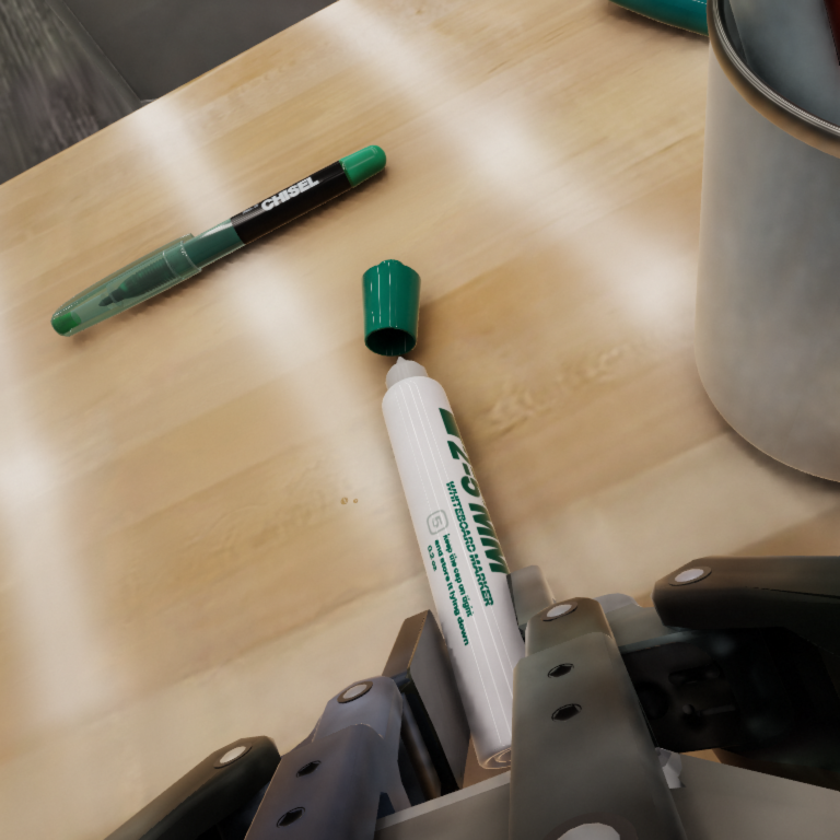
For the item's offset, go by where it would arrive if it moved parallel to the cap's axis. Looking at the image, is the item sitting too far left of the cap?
No
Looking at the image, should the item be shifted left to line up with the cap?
Yes
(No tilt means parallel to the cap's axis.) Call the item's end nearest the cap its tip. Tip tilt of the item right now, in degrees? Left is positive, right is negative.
+13°
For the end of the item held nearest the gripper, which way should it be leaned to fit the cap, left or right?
left
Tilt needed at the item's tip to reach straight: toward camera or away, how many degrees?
Toward, 12°
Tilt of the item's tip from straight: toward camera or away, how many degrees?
Away, 12°
